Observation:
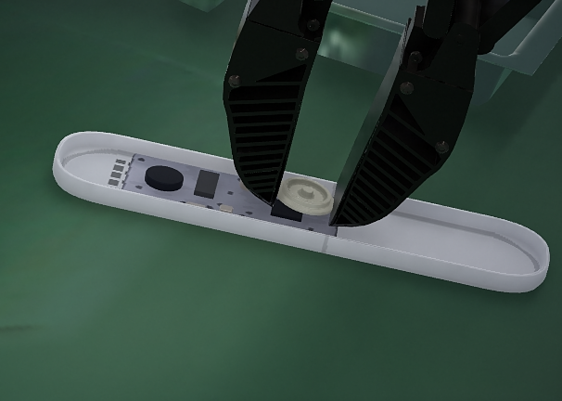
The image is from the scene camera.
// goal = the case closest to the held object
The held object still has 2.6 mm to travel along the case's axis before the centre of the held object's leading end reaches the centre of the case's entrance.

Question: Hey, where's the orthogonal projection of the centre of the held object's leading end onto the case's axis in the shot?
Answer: (304, 195)

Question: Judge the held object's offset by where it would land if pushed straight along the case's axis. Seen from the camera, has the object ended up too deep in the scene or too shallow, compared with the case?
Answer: Too shallow

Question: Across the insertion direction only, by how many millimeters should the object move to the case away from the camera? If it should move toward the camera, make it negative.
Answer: +2.1 mm

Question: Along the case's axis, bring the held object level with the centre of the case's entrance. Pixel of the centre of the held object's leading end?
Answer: (302, 206)

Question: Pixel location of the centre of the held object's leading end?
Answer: (304, 198)

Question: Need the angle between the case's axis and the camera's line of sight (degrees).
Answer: 63

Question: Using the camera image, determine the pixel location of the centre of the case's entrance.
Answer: (302, 202)

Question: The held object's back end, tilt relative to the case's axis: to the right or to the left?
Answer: Right

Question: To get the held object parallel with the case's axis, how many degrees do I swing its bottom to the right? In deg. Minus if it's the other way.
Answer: +6

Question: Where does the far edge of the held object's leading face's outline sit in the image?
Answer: (307, 184)
